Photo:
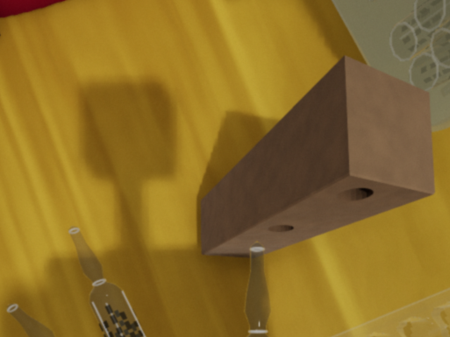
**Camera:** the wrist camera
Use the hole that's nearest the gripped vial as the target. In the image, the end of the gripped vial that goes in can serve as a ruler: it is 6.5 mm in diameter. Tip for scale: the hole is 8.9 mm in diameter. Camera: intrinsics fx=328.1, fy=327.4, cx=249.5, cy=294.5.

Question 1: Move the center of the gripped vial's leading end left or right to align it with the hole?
Right

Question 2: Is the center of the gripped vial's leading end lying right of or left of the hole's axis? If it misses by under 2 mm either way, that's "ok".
Left

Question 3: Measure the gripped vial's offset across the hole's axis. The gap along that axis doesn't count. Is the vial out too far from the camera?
Yes

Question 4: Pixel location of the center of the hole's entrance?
(280, 228)

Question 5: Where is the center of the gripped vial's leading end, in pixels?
(257, 240)

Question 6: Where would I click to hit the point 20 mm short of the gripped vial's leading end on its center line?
(257, 297)

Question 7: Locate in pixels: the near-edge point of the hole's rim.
(281, 225)

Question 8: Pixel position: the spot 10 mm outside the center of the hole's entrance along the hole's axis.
(281, 257)

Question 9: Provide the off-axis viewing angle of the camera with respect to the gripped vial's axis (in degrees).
77

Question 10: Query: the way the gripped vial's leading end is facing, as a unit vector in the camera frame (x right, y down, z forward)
[-0.01, -1.00, 0.07]

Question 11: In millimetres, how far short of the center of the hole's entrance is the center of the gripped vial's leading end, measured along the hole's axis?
2.9 mm

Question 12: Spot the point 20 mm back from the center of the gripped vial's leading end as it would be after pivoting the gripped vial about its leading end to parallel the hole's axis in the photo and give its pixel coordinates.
(258, 297)

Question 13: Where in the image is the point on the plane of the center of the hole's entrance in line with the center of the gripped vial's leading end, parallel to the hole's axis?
(256, 232)
